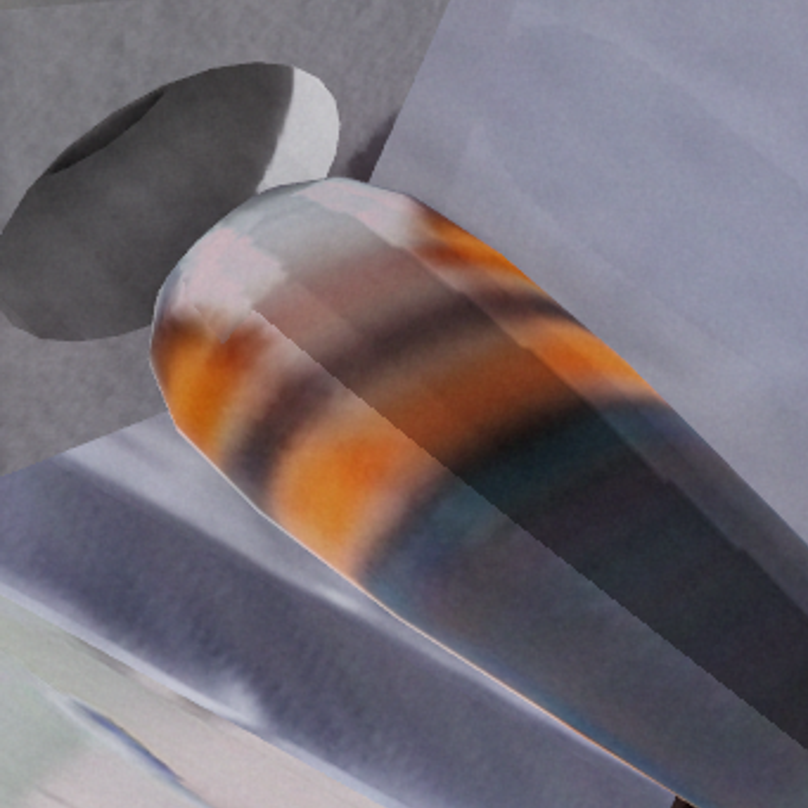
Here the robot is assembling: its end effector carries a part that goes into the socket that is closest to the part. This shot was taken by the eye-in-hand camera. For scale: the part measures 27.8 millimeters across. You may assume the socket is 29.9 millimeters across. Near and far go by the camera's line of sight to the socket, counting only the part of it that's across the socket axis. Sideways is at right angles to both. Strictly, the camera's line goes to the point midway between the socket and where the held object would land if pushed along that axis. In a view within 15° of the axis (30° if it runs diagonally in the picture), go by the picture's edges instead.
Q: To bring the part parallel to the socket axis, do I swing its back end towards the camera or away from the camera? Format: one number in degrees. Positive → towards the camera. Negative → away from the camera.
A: 15
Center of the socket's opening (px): (183, 205)
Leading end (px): (216, 240)
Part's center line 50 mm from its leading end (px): (677, 616)
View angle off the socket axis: 58°
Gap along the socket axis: 4.3 mm
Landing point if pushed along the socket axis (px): (182, 206)
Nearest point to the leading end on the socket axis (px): (217, 238)
